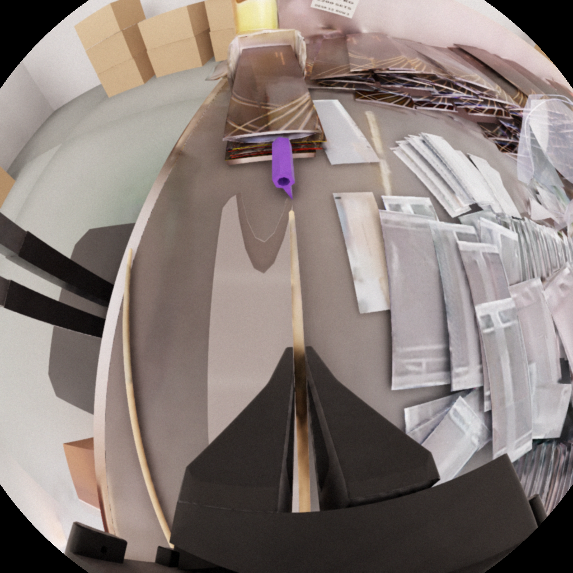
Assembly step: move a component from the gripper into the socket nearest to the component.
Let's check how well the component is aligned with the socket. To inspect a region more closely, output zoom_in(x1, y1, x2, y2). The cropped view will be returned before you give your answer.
zoom_in(250, 160, 350, 260)
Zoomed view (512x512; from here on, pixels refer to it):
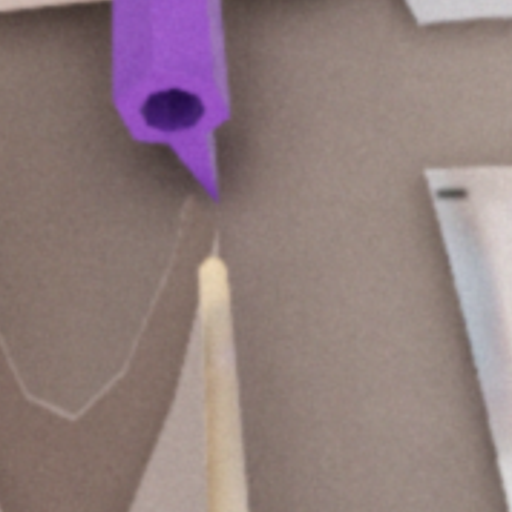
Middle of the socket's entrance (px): (172, 110)
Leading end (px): (212, 262)
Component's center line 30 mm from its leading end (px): (225, 470)
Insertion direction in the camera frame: [-0.04, -0.94, 0.33]
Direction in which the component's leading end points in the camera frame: [-0.03, -0.91, 0.41]
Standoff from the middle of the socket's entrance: 27.9 mm
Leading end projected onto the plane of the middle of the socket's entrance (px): (201, 100)

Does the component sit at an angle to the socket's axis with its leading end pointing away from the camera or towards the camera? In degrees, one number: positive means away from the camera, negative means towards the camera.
5

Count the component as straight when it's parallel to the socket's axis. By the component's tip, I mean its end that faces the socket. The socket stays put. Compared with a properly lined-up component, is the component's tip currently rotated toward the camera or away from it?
The tip is rotated 5° away from the camera.

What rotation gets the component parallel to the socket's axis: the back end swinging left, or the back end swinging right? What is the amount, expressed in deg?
0 degrees

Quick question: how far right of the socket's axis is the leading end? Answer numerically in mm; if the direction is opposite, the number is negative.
3.9

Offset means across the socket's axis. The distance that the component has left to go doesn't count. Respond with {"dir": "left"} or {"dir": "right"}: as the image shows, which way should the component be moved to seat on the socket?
{"dir": "left"}

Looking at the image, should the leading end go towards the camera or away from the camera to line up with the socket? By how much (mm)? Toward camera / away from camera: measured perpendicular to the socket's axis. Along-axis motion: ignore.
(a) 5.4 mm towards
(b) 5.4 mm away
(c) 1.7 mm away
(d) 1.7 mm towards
c

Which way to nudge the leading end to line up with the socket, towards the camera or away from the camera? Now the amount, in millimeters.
Away, 1.7 mm
